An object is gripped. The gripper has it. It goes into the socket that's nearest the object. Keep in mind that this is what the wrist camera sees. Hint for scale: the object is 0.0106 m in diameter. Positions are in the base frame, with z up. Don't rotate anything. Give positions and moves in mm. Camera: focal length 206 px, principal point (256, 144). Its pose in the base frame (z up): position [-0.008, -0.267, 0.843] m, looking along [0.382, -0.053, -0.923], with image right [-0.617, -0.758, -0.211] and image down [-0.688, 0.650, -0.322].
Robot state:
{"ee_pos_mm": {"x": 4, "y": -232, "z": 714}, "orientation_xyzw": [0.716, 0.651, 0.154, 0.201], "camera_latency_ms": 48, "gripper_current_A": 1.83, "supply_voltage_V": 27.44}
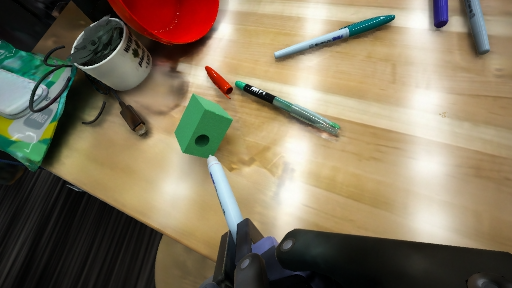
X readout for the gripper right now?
4 mm
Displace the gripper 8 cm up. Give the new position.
{"x": 4, "y": -232, "z": 794}
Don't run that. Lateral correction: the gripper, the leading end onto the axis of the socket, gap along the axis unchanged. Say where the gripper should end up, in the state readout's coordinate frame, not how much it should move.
{"x": 5, "y": -233, "z": 716}
